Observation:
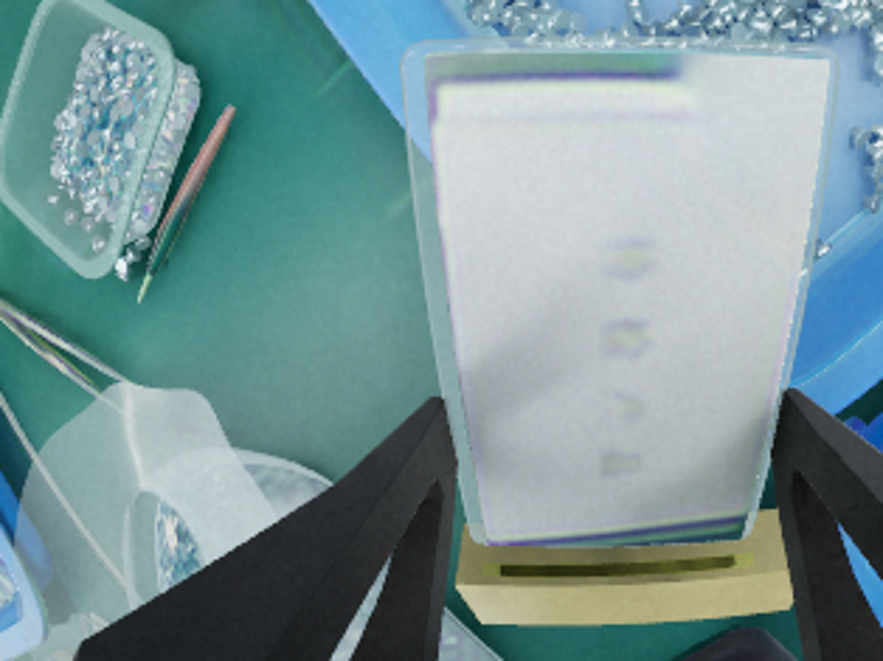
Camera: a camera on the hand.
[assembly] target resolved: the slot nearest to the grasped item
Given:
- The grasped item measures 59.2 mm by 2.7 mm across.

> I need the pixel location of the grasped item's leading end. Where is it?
[611, 544]

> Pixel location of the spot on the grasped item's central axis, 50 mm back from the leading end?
[617, 361]

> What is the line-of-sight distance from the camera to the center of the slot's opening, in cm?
16.9 cm

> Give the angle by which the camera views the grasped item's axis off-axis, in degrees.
36°

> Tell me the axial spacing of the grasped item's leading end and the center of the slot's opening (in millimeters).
28.6 mm

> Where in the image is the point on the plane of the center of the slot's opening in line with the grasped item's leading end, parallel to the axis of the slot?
[619, 592]

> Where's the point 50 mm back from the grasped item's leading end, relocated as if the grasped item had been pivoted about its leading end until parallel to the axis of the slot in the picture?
[589, 398]

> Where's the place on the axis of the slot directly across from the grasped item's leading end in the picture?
[608, 517]

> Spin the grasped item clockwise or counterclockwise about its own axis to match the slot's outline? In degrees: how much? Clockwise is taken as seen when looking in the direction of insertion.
Clockwise, 1°

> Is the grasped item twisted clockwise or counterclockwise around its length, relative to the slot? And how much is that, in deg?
Counterclockwise, 1°

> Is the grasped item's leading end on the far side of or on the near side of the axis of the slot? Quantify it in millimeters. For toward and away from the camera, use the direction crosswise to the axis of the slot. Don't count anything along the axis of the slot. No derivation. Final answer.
Near side, 6.7 mm

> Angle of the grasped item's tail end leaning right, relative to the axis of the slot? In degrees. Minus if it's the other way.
6

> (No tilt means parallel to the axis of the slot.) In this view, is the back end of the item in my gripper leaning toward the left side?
No

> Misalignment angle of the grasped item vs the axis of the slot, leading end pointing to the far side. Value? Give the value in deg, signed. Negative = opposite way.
-9

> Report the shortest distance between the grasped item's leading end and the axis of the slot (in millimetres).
6.7 mm
